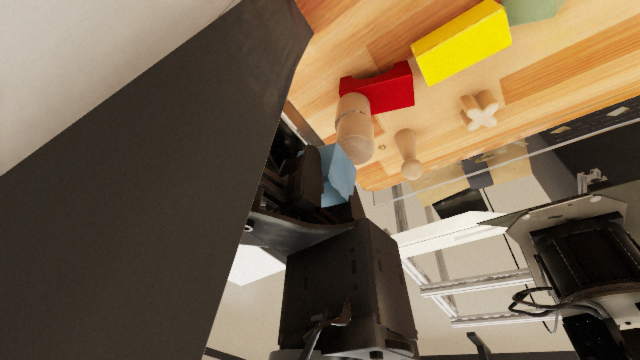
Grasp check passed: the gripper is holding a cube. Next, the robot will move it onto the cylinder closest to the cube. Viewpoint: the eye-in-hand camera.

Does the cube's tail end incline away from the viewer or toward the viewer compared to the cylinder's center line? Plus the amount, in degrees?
11° away

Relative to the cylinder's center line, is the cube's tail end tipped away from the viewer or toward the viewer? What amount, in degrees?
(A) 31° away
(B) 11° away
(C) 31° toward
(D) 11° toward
B

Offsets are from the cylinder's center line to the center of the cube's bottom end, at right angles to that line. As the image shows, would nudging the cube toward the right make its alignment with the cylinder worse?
No

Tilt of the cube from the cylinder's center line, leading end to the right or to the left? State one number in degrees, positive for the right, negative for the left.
7

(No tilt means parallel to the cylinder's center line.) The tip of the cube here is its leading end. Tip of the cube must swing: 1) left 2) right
1

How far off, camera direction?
4.2 mm too close to the camera.

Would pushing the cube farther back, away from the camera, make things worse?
No

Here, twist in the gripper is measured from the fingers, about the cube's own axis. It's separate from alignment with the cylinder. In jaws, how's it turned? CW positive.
+10°

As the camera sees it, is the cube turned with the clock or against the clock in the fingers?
with
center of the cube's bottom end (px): (328, 160)
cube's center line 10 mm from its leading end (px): (325, 171)
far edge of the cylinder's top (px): (353, 166)
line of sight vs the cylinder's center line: 39°
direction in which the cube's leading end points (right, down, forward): [0.21, -0.81, 0.54]
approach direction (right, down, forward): [0.10, -0.71, 0.70]
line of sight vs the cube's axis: 52°
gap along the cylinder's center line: 15.6 mm
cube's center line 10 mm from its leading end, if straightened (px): (327, 170)
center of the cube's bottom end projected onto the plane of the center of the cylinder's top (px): (329, 145)
